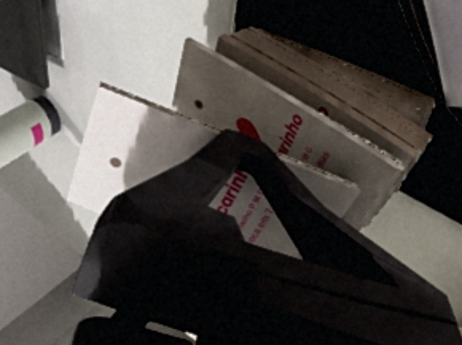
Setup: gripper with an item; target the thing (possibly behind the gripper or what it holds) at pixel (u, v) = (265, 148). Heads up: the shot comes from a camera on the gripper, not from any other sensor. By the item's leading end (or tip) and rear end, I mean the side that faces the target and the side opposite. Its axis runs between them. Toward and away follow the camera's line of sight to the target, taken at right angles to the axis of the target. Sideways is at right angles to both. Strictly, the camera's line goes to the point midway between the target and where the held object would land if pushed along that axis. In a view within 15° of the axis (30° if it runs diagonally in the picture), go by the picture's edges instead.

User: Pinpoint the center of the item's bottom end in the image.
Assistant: (206, 192)
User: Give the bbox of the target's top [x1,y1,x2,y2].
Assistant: [165, 37, 398, 252]
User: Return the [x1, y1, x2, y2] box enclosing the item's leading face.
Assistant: [68, 80, 359, 279]
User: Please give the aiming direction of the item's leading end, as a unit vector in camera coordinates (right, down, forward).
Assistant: [0.19, -0.47, 0.86]
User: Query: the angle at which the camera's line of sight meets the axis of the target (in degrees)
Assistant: 44 deg
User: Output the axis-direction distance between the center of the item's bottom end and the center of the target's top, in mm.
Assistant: 31.0 mm
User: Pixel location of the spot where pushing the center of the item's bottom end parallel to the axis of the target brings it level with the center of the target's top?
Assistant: (255, 147)
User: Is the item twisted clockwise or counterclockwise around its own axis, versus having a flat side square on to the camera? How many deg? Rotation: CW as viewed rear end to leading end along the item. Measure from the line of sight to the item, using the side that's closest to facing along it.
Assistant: clockwise, 13 deg
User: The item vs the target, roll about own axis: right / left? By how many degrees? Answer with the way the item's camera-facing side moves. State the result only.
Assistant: right, 5 deg
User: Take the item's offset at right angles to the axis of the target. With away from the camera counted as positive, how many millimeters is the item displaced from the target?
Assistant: 3.7 mm
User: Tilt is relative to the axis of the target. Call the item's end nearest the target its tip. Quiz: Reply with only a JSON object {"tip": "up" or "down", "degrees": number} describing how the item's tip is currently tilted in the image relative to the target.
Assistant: {"tip": "up", "degrees": 21}
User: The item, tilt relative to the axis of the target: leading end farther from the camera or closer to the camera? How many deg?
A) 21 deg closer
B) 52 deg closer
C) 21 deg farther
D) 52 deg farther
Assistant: C
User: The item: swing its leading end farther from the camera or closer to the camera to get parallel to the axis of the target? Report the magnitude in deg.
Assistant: closer, 21 deg
